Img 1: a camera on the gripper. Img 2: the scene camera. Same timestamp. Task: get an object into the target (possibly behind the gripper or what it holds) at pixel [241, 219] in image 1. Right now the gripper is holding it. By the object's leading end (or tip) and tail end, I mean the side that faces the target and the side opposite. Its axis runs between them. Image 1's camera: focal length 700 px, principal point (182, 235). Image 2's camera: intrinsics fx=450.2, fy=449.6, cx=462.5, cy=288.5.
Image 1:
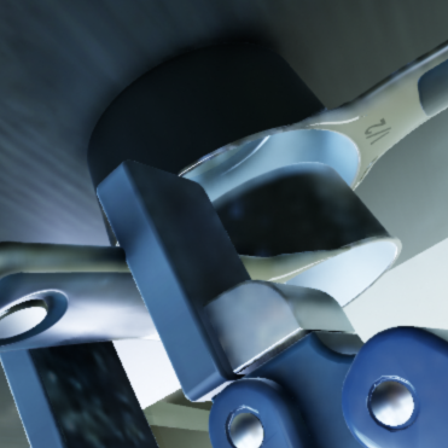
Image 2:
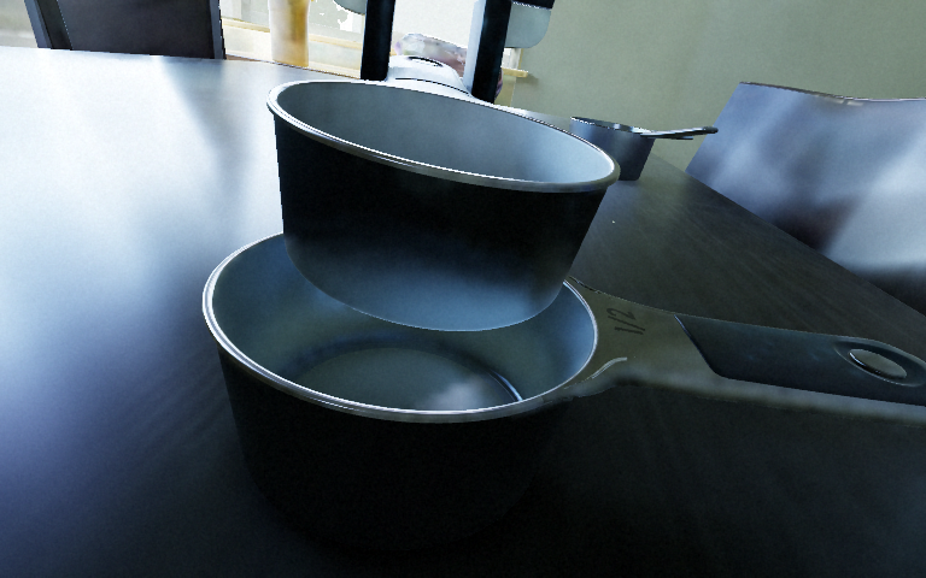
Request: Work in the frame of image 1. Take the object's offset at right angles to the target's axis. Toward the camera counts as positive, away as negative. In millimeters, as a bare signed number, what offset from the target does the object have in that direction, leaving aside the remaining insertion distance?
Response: 5.4

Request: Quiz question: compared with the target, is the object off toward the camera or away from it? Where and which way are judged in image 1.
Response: Toward it

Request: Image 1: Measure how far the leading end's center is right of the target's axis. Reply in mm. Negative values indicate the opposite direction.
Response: 0.0

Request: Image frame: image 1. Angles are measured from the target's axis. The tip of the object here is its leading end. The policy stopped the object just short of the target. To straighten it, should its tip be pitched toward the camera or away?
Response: Its tip should be pitched away from the camera.

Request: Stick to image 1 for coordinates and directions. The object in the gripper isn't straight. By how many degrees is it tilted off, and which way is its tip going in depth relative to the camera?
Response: 4°, tip toward the camera
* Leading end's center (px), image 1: (244, 226)
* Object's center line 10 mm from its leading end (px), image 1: (264, 257)
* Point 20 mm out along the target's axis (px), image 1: (274, 281)
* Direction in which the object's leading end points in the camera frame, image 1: [-0.46, -0.80, 0.39]
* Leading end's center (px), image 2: (427, 253)
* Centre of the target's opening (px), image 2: (415, 285)
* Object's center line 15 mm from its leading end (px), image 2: (441, 182)
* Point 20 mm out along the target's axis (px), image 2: (428, 184)
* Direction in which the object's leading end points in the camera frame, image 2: [-0.20, 0.84, 0.50]
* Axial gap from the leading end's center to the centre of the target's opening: 4.8 mm
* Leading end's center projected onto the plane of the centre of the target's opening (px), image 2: (424, 275)
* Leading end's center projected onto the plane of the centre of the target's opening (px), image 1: (236, 211)

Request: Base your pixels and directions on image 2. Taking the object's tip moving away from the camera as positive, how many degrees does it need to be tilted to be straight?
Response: -5°

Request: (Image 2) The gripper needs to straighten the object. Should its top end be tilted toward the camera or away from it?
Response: away
